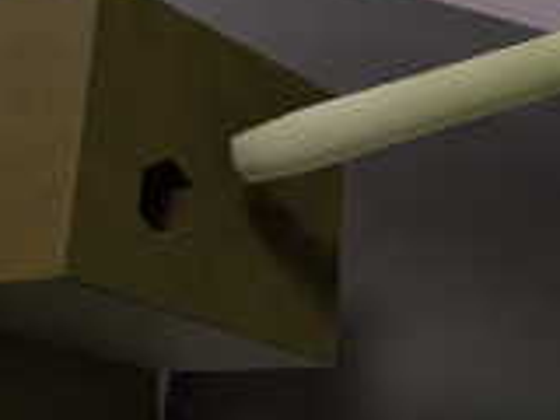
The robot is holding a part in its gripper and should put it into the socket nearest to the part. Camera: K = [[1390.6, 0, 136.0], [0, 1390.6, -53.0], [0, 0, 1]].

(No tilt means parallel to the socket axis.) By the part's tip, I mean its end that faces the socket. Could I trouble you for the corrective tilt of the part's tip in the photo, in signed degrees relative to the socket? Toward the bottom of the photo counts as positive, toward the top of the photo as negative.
-7.3°
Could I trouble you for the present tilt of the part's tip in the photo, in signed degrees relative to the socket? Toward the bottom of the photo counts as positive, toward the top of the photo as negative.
+7.3°
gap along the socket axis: 3.0 mm
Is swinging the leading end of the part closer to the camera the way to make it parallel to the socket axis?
no
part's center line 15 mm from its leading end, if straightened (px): [355, 142]
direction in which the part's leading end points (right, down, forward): [-0.79, 0.33, 0.52]
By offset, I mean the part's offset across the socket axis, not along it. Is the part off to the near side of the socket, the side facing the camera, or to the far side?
far
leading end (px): [237, 160]
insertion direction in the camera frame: [-0.74, 0.22, 0.64]
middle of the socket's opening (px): [166, 199]
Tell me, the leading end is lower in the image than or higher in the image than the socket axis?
higher
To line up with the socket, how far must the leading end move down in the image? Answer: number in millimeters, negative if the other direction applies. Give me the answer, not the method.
+2.9
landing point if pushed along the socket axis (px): [215, 163]
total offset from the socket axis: 9.2 mm
